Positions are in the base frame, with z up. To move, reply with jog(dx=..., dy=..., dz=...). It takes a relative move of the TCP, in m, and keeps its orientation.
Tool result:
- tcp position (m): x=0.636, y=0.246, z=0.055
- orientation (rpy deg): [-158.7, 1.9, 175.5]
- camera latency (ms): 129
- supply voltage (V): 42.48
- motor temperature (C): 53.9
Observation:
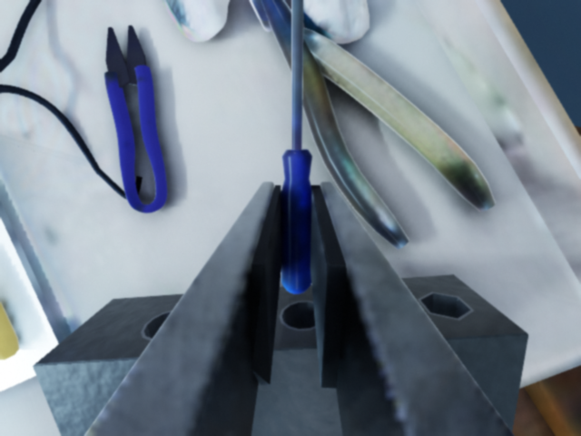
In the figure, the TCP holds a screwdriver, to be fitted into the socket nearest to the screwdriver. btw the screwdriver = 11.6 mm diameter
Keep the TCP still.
jog(dx=0.000, dy=0.000, dz=0.000)
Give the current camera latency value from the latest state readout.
129 ms
